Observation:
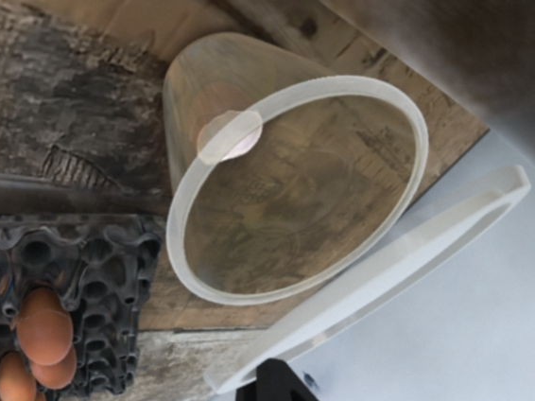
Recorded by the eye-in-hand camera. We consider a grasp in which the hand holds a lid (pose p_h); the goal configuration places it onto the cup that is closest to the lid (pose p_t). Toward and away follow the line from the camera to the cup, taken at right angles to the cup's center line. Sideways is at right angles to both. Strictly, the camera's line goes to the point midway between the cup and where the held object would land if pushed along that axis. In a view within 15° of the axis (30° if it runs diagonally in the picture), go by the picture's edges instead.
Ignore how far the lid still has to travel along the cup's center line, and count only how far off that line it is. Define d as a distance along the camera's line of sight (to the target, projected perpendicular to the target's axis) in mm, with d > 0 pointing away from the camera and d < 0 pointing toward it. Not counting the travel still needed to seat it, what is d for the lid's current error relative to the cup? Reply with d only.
-4.5
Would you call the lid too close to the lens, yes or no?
Yes
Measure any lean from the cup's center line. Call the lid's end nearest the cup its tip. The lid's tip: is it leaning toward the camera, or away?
toward
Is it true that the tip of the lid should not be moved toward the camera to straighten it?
Yes
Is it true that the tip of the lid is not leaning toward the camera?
No
